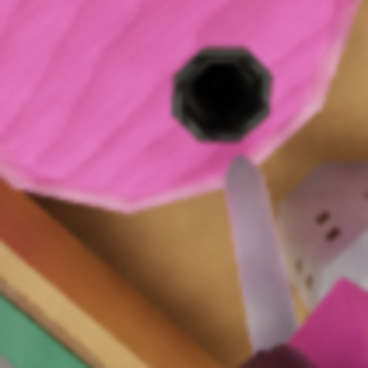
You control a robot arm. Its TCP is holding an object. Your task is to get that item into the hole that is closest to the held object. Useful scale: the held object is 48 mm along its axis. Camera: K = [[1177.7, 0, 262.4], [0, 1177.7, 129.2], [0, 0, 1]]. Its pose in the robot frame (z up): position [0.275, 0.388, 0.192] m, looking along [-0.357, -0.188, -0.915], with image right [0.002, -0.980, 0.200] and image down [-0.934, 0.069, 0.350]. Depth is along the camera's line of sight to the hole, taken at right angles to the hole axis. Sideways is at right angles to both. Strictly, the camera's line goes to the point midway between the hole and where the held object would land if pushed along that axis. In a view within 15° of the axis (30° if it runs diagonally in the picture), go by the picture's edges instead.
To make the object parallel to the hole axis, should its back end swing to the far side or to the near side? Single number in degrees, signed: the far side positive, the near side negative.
-3
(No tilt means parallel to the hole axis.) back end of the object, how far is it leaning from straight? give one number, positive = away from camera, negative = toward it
+3°
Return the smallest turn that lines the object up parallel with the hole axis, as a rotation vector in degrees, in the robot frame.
[5, 5, 0]
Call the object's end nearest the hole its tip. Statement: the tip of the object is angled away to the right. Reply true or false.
true
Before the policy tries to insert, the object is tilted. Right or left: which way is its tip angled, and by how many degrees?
Right, 7 degrees
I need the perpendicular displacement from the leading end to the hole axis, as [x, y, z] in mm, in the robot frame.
[7.0, 1.6, 0.0]
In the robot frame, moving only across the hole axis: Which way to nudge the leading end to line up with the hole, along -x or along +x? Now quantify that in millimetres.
7 mm +x
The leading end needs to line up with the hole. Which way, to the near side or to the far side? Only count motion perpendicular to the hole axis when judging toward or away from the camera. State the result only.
Near side
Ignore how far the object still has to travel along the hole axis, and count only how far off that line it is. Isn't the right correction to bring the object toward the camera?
Yes
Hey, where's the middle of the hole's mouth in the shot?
[222, 95]
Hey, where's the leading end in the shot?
[239, 161]
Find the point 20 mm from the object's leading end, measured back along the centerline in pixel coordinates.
[262, 269]
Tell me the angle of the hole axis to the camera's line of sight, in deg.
21
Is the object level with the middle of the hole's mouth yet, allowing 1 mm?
Yes
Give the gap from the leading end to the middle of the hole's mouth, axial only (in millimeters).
0
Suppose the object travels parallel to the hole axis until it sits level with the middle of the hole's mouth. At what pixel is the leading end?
[239, 159]
